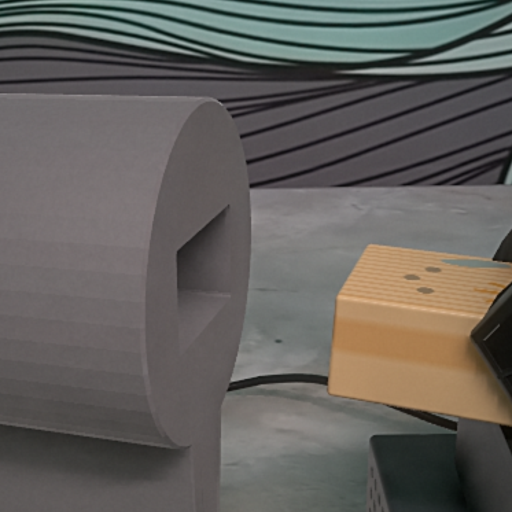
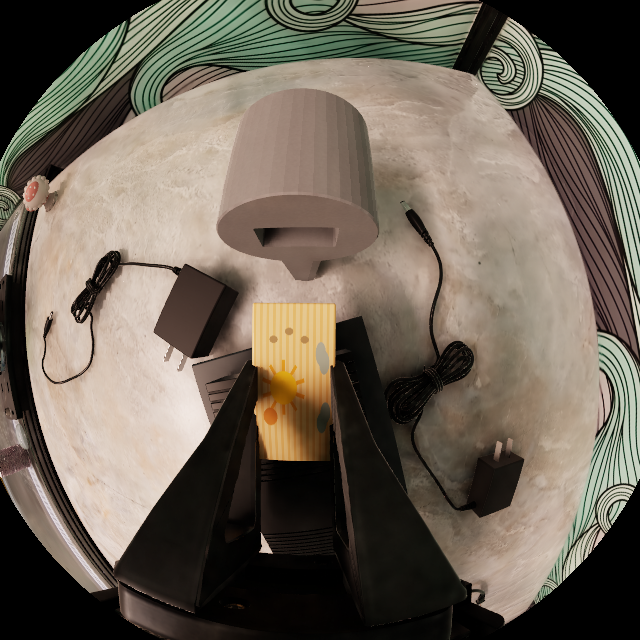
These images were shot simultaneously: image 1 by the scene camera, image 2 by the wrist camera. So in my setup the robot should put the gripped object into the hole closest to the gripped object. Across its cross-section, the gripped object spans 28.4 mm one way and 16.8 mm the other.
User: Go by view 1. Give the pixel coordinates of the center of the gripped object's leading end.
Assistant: (347, 315)
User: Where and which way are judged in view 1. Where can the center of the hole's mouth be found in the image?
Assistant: (206, 276)
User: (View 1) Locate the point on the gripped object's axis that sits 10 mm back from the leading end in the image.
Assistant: (409, 324)
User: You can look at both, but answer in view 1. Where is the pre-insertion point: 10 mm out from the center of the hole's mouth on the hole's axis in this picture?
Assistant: (262, 281)
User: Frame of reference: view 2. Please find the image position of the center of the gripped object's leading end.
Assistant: (295, 304)
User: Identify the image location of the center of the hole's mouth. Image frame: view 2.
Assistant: (297, 237)
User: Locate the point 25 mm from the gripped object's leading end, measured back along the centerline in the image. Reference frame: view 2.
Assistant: (294, 372)
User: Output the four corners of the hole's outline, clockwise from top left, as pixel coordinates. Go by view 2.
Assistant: (252, 228), (339, 227), (335, 246), (262, 247)
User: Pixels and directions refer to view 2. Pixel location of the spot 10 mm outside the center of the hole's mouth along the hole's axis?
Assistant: (296, 263)
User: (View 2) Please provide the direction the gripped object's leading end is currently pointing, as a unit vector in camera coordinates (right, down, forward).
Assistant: [0.01, -1.00, 0.02]
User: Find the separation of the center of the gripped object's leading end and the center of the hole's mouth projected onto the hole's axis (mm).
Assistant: 24.5
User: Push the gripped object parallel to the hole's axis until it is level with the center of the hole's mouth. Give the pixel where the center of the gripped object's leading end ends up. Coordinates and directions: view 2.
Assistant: (297, 242)
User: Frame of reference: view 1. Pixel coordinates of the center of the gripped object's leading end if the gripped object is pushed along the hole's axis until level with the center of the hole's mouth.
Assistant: (205, 302)
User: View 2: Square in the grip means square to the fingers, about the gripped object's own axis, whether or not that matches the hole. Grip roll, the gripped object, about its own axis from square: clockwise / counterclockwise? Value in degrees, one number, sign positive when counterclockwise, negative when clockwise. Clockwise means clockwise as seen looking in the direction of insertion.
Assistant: -0.3
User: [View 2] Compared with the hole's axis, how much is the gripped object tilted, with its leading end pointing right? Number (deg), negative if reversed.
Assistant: 0.0
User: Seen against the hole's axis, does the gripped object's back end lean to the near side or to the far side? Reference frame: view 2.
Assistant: far side
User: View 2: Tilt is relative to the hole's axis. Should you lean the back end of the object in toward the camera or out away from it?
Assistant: toward
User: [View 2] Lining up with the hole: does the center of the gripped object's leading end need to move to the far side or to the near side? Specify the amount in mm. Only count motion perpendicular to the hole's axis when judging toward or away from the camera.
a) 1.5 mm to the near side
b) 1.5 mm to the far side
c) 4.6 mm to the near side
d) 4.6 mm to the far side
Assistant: c
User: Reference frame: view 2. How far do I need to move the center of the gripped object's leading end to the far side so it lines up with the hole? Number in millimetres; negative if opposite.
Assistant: -4.6
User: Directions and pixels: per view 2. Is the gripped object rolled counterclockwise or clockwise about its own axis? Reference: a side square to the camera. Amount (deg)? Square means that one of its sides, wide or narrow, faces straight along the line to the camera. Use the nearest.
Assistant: 3.9° counterclockwise
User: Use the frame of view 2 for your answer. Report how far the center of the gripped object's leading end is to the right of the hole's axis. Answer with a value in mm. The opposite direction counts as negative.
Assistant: -0.1
